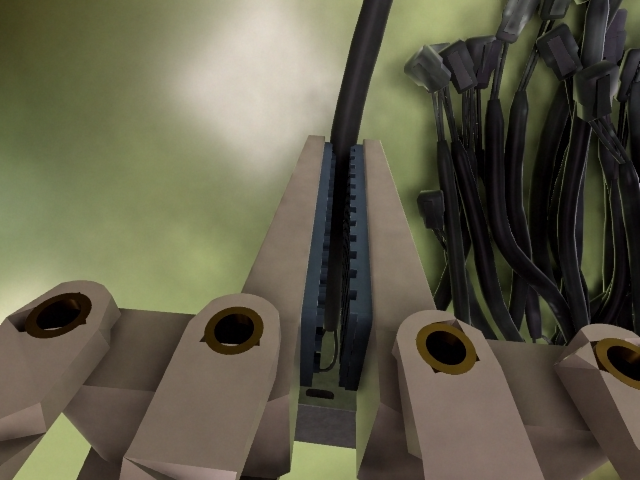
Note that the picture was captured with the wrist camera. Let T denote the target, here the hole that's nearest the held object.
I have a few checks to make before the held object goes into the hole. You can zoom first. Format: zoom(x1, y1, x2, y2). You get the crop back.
zoom(230, 270, 380, 420)
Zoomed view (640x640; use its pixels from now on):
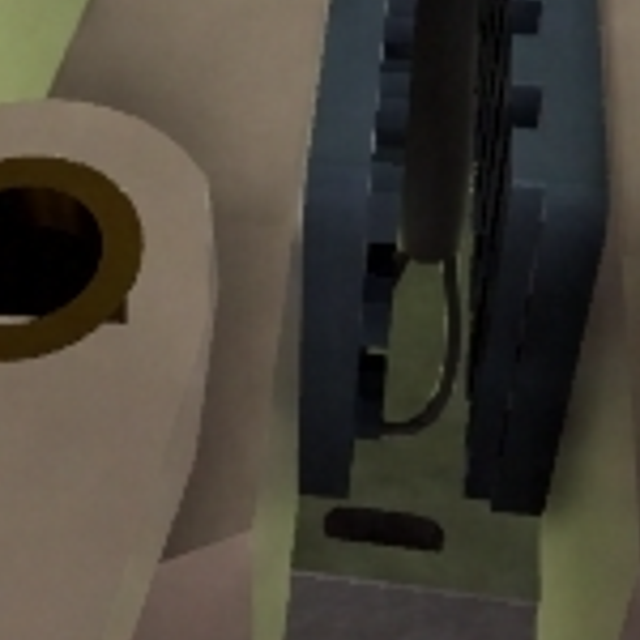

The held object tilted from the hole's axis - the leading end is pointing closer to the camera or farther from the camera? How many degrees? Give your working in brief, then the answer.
Leading end at (390, 434)
30 mm back along its center line: (428, 187)
If it were straight, that would be at (433, 173)
The difference has a component of 14.0 px closer to the camera
At about 8.3 px/mm, that's 14.0 / 8.3 = 1.7 mm
Its back end leans asin(1.7 / 30) = 3° that way, so its leading end points farther from the camera
Final answer: 3° farther
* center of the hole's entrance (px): (383, 527)
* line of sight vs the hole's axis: 38°
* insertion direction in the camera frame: [-0.11, 0.87, 0.48]
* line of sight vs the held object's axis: 38°
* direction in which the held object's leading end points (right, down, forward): [-0.10, 0.84, 0.53]

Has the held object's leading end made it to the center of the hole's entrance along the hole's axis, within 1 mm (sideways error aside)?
no
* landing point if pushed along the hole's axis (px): (374, 526)
